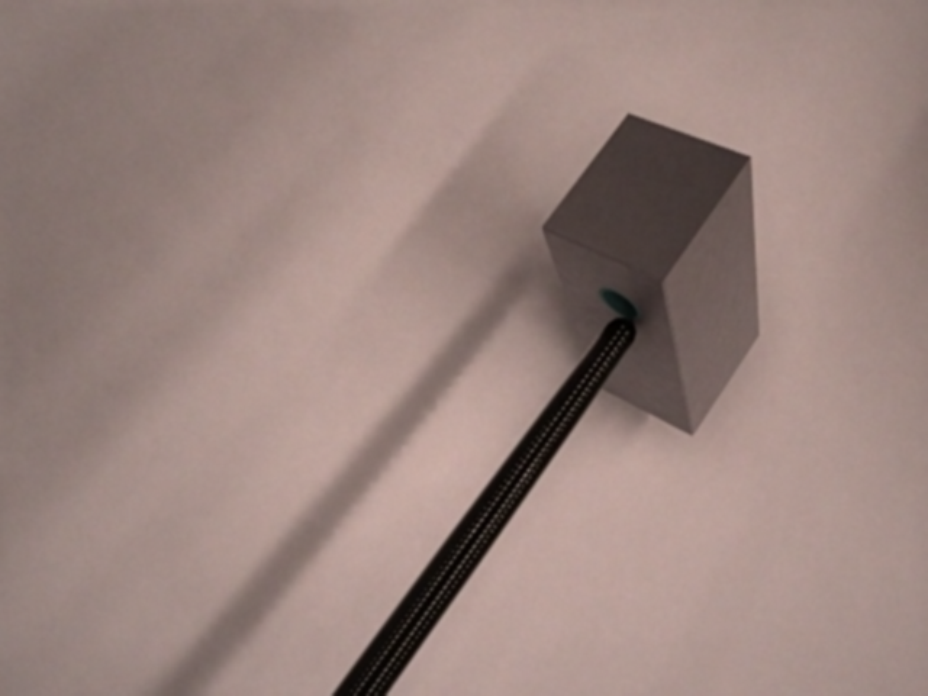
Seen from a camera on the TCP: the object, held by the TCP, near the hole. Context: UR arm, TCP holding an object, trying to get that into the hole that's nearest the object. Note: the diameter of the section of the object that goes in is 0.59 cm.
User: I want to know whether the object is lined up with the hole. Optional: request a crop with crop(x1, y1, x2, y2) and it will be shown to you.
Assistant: crop(530, 290, 720, 480)
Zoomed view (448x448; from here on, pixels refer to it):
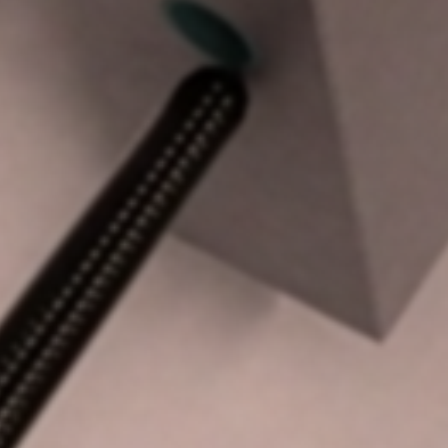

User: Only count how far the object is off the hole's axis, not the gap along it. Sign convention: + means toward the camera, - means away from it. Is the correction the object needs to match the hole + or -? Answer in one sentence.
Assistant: The correction is +.

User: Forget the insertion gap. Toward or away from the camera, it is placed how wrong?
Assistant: Too far away from the camera

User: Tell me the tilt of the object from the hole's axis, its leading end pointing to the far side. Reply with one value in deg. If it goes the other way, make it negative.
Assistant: 4

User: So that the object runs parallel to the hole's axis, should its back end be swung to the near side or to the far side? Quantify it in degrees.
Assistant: 4° to the far side
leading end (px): (231, 74)
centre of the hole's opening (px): (210, 32)
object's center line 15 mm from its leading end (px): (122, 226)
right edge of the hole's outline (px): (250, 60)
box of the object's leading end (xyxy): [203, 52, 259, 96]
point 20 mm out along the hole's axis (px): (57, 247)

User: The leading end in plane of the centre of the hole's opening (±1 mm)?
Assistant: yes
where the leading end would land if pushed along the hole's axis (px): (231, 73)
